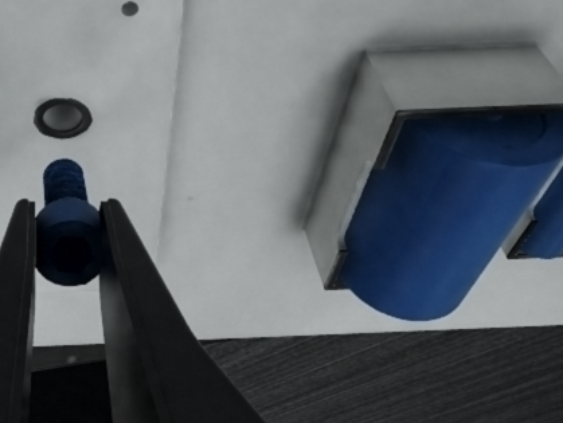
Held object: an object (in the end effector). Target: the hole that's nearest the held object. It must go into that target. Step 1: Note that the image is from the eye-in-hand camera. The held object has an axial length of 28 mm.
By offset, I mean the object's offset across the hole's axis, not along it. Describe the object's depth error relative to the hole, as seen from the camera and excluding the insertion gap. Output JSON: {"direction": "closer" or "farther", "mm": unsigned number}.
{"direction": "closer", "mm": 1.8}

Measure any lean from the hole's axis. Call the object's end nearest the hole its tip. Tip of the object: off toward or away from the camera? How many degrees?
Away, 23°
